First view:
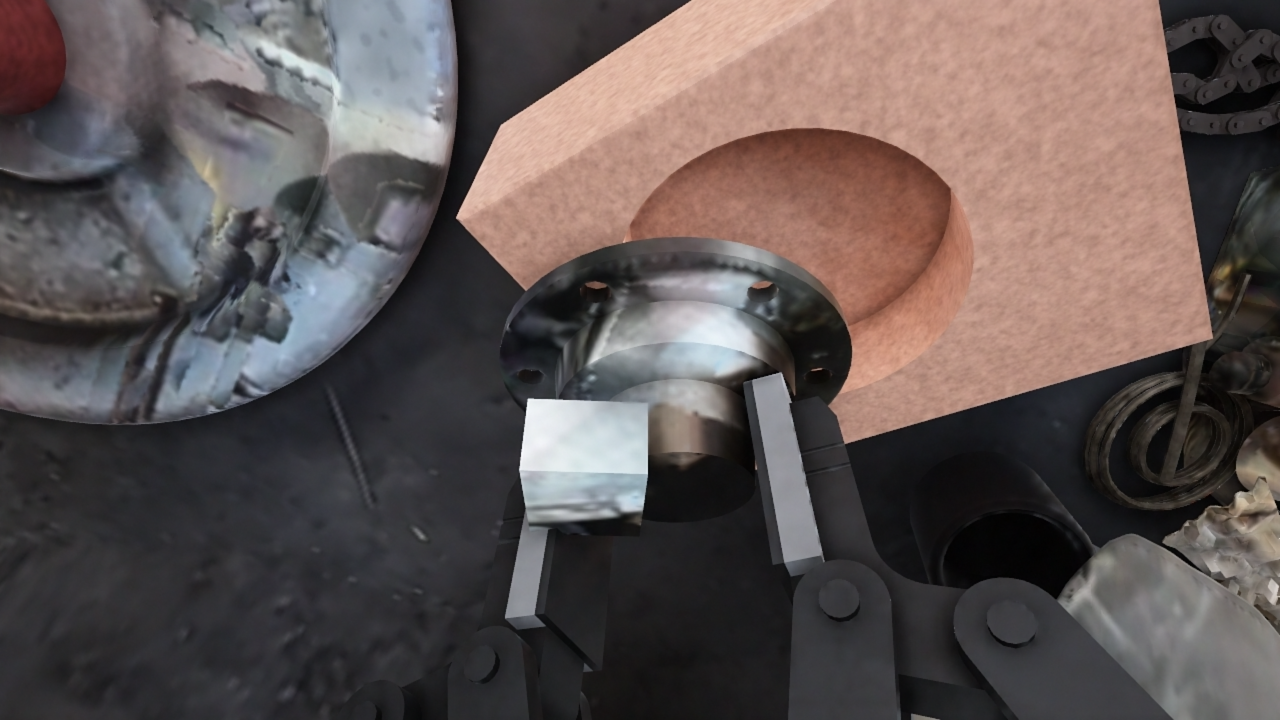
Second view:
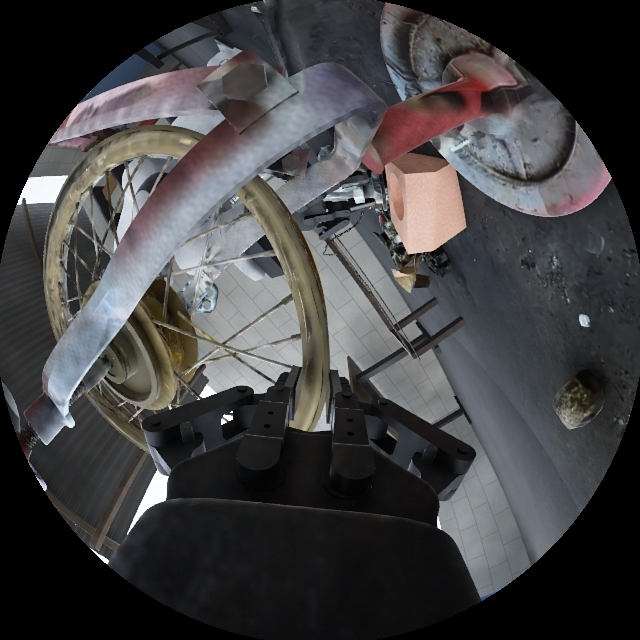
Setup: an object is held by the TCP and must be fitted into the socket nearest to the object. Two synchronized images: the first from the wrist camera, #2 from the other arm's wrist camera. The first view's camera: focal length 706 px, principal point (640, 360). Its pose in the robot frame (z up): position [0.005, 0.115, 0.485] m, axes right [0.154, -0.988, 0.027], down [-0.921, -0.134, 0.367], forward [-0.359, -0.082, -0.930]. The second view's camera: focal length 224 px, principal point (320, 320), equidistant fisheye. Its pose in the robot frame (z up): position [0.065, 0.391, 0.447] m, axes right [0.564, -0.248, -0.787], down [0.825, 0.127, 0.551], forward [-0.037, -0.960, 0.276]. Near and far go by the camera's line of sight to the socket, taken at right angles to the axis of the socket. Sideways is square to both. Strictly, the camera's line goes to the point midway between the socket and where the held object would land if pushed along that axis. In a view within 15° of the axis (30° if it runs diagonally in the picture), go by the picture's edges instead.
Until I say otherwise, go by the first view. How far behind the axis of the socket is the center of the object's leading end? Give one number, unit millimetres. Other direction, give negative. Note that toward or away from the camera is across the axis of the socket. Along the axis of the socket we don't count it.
3.5

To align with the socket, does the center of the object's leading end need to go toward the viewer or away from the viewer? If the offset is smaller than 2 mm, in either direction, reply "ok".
toward

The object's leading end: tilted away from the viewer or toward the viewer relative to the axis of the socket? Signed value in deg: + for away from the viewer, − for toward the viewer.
-8
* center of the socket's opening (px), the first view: (788, 287)
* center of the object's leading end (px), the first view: (673, 359)
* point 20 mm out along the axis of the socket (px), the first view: (793, 353)
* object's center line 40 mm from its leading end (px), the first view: (679, 546)
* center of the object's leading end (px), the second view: (383, 186)
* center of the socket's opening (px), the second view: (396, 196)
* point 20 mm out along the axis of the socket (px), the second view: (383, 198)
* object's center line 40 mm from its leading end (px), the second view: (355, 189)
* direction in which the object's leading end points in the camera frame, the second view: [0.95, -0.03, -0.31]
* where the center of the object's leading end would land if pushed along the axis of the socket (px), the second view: (396, 185)
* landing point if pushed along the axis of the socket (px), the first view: (679, 300)

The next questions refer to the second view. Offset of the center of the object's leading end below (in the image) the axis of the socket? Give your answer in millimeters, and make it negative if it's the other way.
-17.4
